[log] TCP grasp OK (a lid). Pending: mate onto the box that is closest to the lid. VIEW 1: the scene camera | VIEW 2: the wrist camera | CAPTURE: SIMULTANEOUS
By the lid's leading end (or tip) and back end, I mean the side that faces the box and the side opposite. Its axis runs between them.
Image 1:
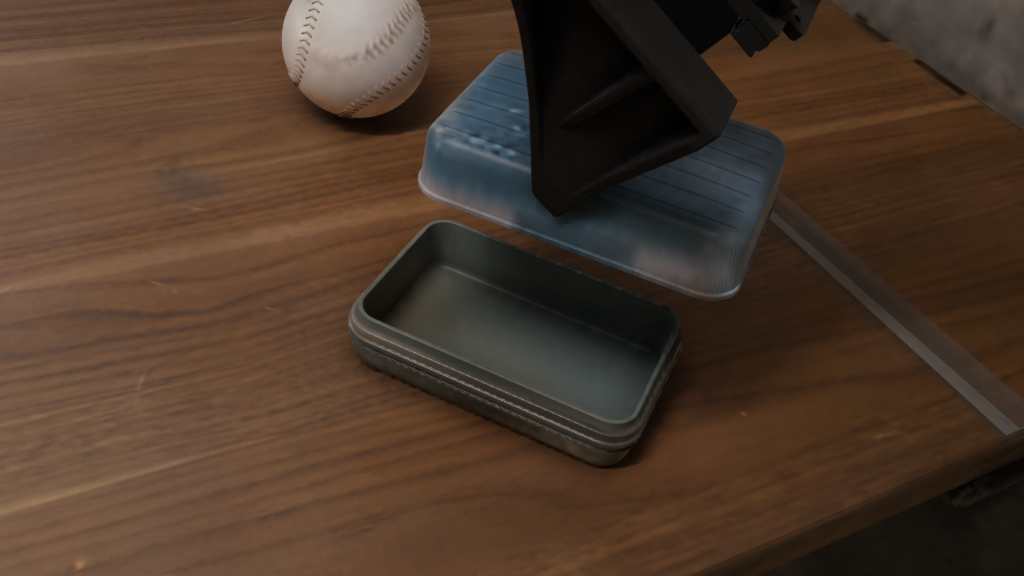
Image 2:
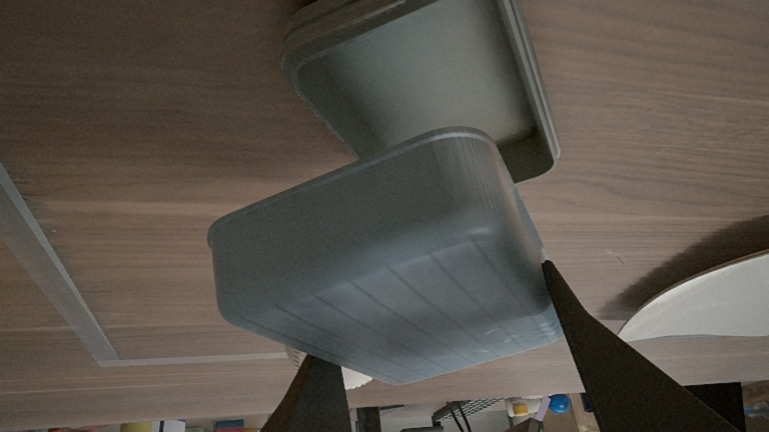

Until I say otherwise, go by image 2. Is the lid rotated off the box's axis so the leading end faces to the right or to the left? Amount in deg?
left, 3 degrees
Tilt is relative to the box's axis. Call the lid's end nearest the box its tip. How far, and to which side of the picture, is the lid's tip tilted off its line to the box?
3° to the left
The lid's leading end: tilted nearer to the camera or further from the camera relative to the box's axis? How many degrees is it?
nearer, 1 degree
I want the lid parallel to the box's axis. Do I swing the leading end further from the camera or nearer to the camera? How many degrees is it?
further, 1 degree
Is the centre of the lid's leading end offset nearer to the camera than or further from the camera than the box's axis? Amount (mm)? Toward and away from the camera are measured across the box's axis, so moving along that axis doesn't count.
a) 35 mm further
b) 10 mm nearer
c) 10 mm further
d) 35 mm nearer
b
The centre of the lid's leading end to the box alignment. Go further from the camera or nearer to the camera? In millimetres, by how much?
further, 10 mm
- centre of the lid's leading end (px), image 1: (600, 188)
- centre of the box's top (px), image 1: (523, 311)
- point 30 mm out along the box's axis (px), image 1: (536, 252)
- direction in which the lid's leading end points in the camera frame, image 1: [-0.11, 0.73, 0.68]
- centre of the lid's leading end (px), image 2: (412, 260)
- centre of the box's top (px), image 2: (443, 129)
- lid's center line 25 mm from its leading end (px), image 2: (428, 335)
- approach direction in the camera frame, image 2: [-0.11, -0.86, 0.50]
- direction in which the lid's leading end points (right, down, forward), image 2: [-0.17, -0.85, 0.49]
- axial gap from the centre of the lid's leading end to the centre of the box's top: 57 mm
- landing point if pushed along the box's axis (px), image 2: (391, 122)
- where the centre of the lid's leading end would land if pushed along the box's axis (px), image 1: (571, 303)
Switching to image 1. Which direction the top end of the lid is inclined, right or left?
It is inclined to the left.
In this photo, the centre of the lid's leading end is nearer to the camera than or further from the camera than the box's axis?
further
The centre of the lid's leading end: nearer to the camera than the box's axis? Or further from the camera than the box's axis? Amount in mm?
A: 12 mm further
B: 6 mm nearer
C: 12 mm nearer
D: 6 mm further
A
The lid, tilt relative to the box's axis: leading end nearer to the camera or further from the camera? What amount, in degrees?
further, 3 degrees
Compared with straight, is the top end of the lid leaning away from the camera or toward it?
Toward
